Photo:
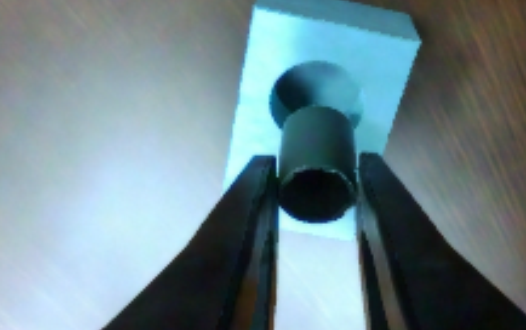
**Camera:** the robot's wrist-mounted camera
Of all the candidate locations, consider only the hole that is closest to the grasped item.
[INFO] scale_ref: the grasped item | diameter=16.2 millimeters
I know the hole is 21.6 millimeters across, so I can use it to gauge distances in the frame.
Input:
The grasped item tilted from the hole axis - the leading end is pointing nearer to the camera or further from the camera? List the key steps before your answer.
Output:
If it were straight, the grasped item would be seen about 32° from end-on
It's seen about 38° from end-on
Its back end leans 38 - 32 = 6° further from the camera, so its leading end points nearer to the camera
So: Nearer
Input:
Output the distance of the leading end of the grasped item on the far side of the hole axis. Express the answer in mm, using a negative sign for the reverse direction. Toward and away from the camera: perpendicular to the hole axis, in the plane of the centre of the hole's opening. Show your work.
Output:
Leading end at (318, 133), hole at (317, 104)
Gap along the axis ≈ 4.2 mm
Pushed straight in, it lands at (318, 123)
Its miss has a component of 19.2 px further from the camera
Scale that way ≈ 3.82 px/mm
Offset = 19.2 / 3.82 = 5.0 mm
So: 5.0
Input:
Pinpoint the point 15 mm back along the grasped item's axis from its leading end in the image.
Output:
(317, 181)
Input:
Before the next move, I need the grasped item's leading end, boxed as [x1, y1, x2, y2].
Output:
[282, 104, 354, 161]
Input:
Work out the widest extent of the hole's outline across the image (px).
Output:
96 px
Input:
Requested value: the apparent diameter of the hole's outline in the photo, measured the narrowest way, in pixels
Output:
84 px
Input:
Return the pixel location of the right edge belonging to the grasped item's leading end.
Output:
(354, 134)
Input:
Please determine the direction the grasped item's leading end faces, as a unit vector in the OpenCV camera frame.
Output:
[0.00, -0.54, 0.84]
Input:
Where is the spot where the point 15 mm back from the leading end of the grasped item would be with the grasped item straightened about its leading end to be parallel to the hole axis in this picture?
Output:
(317, 175)
